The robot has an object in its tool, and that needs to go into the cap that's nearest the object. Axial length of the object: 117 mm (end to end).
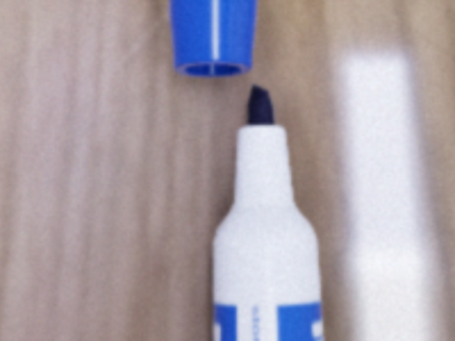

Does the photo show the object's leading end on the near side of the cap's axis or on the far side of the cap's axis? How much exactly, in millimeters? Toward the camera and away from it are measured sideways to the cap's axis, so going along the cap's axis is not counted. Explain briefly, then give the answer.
Leading end at (257, 82), cap at (213, 70)
Gap along the axis ≈ 2.1 mm
Pushed straight in, it lands at (256, 71)
Its miss has a component of 2.0 px to the far side
Scale that way ≈ 1.06 px/mm
Offset = 2.0 / 1.06 = 1.9 mm
=> 1.9 mm to the far side
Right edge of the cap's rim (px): (240, 69)
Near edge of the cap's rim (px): (212, 64)
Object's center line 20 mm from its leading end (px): (260, 195)
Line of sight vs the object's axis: 79°
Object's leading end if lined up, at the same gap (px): (213, 81)
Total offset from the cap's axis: 8.7 mm
